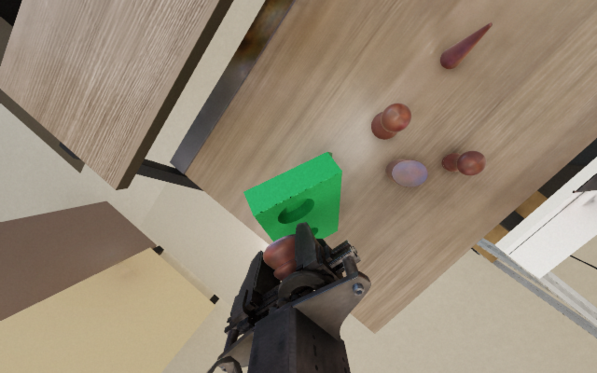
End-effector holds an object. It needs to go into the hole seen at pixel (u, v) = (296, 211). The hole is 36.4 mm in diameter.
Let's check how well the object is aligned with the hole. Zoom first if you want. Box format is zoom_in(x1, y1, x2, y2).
zoom_in(190, 170, 380, 360)
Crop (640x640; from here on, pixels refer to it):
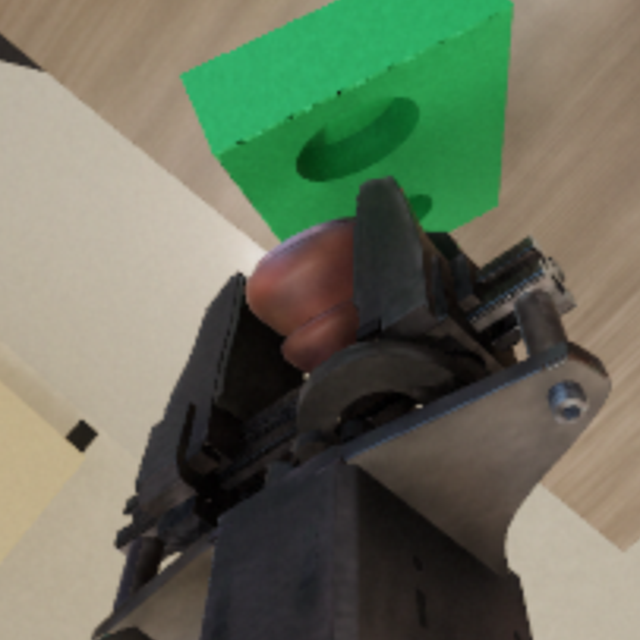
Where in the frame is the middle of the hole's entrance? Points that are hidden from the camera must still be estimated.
(359, 141)
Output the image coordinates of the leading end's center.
(308, 247)
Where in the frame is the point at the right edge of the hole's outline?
(419, 110)
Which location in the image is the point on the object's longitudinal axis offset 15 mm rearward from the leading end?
(335, 307)
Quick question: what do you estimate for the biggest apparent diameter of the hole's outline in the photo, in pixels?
138 px
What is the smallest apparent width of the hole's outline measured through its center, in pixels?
59 px
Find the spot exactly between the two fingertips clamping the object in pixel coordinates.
(328, 256)
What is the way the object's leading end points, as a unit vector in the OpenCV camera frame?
[-0.43, -0.78, 0.45]
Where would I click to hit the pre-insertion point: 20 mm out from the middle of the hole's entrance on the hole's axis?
(394, 204)
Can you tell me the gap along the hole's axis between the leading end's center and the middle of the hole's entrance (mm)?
23.9 mm
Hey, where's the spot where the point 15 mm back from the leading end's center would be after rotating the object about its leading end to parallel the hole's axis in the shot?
(335, 306)
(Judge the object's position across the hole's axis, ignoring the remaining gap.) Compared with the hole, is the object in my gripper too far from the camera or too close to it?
It's too close to the camera.
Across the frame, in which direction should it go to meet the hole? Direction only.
right
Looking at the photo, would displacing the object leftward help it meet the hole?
No
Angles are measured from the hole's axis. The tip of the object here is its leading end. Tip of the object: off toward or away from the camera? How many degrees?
Toward, 4.2°
